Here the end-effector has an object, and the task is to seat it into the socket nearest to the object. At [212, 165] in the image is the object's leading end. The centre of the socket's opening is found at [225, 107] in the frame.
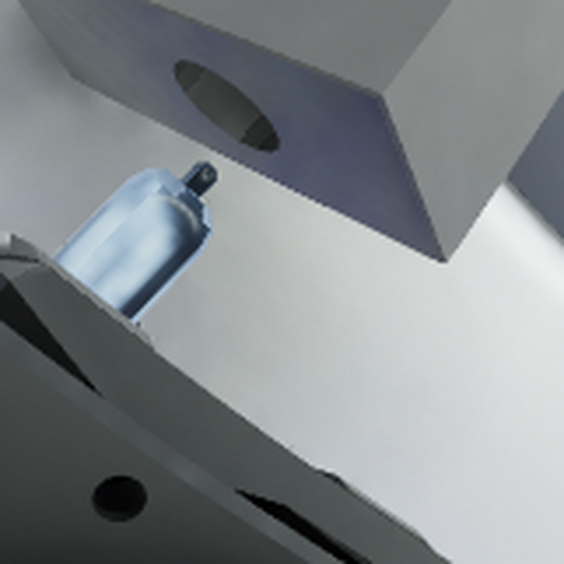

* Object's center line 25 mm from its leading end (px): [114, 268]
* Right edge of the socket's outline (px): [277, 150]
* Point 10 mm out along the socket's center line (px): [191, 148]
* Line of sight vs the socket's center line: 72°
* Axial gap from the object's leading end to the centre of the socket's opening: 10 mm
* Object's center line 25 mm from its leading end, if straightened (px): [121, 274]
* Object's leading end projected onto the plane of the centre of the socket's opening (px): [248, 123]
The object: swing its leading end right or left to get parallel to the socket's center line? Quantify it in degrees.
Left, 4°
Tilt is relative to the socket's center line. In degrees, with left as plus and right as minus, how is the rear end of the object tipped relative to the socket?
+4°
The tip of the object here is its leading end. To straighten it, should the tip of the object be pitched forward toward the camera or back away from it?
The tip should be pitched back away from the camera.
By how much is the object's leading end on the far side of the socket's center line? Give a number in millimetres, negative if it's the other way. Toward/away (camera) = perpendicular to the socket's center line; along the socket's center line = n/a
-1
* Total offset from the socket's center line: 5 mm
